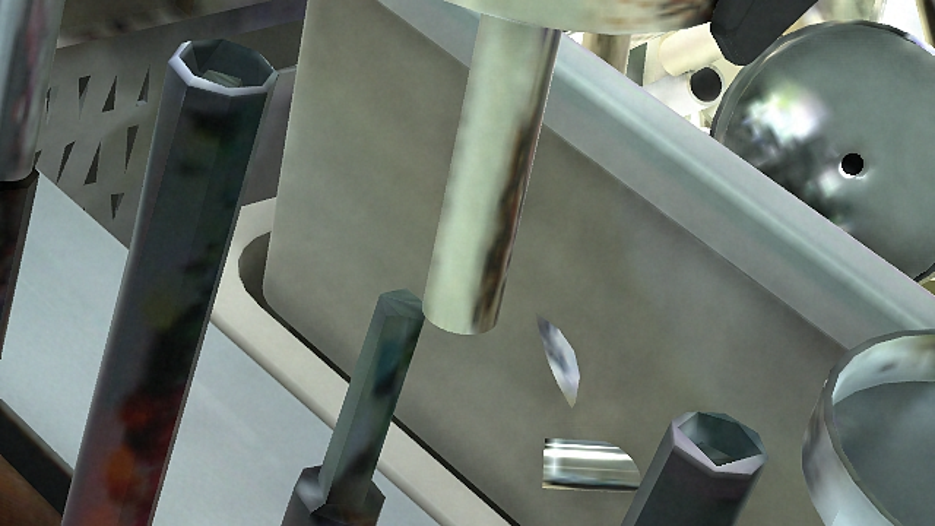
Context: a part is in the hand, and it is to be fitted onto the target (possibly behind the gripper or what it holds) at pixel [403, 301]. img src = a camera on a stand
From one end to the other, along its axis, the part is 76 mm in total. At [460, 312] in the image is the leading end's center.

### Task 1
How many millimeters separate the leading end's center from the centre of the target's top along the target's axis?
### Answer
2.5 mm
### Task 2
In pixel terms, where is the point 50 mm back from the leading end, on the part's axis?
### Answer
[519, 35]
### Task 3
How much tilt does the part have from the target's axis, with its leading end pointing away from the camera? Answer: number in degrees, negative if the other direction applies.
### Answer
-1
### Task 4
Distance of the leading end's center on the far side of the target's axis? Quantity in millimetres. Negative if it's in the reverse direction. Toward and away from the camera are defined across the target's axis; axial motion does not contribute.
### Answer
-2.2
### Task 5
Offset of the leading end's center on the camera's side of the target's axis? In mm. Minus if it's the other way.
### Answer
2.2
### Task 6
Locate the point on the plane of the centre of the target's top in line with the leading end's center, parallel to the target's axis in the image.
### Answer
[456, 325]
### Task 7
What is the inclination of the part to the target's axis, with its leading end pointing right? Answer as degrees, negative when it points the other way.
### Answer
5
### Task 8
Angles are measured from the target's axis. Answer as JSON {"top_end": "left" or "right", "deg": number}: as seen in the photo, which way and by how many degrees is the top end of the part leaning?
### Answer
{"top_end": "left", "deg": 5}
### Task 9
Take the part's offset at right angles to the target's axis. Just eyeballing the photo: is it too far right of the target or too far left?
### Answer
It's too far right.
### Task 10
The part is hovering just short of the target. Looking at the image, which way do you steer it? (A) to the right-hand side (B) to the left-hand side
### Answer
B
